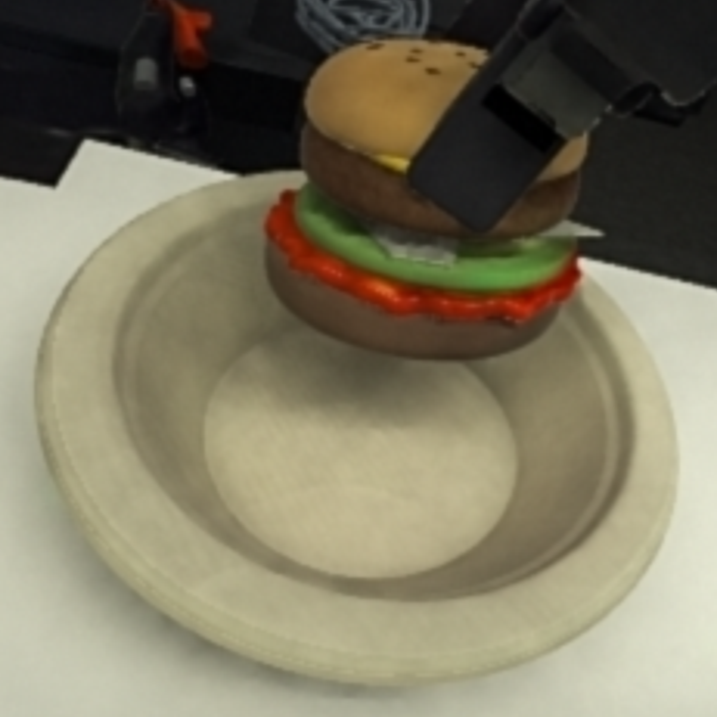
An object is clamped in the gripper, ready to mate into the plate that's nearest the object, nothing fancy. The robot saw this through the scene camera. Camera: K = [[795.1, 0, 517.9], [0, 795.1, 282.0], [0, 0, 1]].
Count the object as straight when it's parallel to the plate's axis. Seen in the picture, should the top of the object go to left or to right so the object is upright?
right
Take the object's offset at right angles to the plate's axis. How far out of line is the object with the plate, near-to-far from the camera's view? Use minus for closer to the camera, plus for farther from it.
+14 mm
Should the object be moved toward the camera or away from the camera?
toward the camera
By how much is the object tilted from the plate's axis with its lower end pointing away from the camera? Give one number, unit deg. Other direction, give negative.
-12
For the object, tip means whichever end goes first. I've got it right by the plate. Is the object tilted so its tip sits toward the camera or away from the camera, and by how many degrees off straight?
Tip toward the camera, 12°
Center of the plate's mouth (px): (400, 355)
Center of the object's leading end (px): (414, 293)
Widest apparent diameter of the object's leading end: 277 px
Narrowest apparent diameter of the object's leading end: 123 px
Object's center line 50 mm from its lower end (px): (444, 105)
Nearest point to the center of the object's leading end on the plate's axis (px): (409, 328)
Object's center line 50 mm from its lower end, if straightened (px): (470, 129)
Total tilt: 15°
